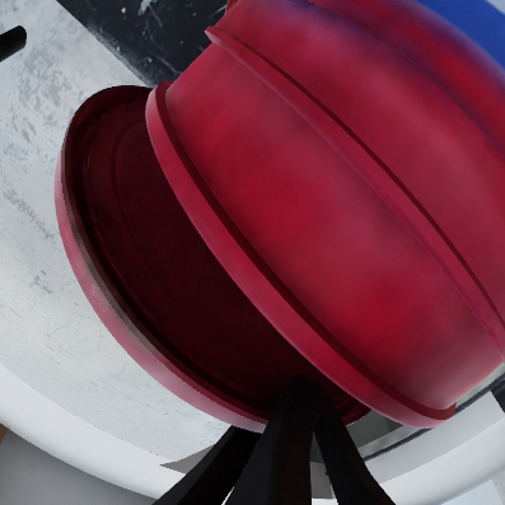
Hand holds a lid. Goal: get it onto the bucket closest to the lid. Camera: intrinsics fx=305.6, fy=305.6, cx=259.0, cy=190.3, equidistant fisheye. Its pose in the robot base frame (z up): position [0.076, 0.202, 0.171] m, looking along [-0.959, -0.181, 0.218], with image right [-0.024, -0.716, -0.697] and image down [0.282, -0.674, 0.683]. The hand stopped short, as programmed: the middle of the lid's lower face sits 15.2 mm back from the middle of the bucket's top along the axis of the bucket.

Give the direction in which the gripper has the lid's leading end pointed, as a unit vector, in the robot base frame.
[0.10, 0.01, -0.99]

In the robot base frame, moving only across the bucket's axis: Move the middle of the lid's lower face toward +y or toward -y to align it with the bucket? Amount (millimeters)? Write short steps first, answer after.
Move toward the bottom of the picture ≈ 25.1 mm, along [0.35, -0.94, 0.00]
Move further from the camera ≈ -6.0 mm, along [-0.94, -0.35, 0.00]
y: 25.1 × -0.94 + -6.0 × -0.35 = -21.5 mm
Answer: -y, 21.5 mm

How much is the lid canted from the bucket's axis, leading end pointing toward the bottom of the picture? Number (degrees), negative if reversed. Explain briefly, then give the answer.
Leading end at (269, 219)
10 mm back along its center line: (256, 230)
If it were straight, that would be at (255, 231)
The difference has a component of 0.5 px toward the top of the picture
At about 1.87 px/mm, that's 0.5 / 1.87 = 0.3 mm
Its rear end leans asin(0.3 / 10) = 2° that way, so its leading end points toward the bottom of the picture
Answer: 2

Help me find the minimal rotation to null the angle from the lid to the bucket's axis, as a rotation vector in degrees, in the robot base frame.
[-1, 6, 0]

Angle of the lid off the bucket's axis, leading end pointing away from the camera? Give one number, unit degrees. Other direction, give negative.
-6

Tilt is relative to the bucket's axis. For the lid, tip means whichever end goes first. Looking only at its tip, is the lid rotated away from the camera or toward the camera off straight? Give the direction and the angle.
Toward the camera, 6°

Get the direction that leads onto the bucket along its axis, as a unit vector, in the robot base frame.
[0.00, 0.00, -1.00]

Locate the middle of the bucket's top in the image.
(322, 237)

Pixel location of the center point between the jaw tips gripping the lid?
(290, 390)

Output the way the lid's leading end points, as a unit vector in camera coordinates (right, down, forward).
[0.68, -0.66, -0.32]

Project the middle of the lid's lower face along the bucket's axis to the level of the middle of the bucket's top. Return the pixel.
(289, 199)

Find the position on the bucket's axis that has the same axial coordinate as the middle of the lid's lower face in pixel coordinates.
(299, 257)
